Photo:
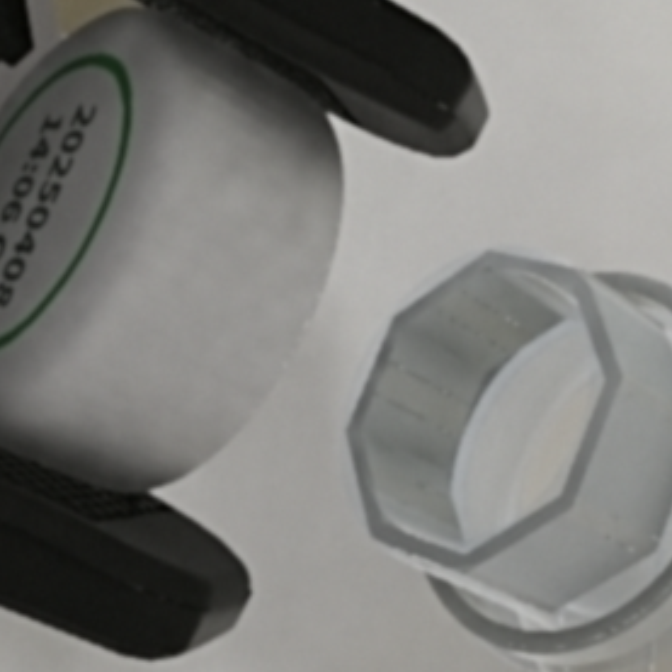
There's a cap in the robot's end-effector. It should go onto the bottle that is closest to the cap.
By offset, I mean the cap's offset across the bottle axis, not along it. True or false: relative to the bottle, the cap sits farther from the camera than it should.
True
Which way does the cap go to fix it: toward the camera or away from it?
Toward the camera, 10.0 mm.
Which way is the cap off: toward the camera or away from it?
Away from the camera, 10.0 mm.
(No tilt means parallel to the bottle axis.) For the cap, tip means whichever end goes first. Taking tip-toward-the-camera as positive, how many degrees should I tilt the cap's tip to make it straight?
-9 degrees
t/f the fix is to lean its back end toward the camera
true
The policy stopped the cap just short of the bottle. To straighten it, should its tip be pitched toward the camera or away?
Its tip should be pitched away from the camera.
